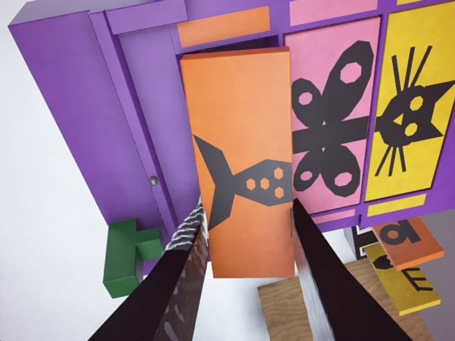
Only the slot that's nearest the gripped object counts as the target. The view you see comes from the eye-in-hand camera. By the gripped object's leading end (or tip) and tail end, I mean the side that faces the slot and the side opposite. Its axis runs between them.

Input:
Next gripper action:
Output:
Tilt the gripped object's tail end 10.6 deg right and 13.4 deg away from the camera, pivoting on its leading end. Roll it 2.6 deg counterclockwise, as seen from its tail end. Move the gripped object 1 mm right and 3 mm away from the camera. Then guide it straight in.

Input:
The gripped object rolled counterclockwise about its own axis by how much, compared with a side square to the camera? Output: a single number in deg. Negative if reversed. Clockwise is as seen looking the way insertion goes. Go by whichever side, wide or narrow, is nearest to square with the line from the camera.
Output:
8.5
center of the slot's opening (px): (242, 153)
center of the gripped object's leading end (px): (246, 174)
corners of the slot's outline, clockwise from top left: (174, 54), (278, 34), (288, 220), (217, 235)
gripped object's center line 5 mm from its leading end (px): (245, 181)
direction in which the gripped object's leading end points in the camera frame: [0.08, -0.49, 0.87]
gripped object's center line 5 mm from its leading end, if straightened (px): (248, 183)
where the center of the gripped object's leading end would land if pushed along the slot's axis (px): (238, 148)
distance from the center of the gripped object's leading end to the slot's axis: 3 mm
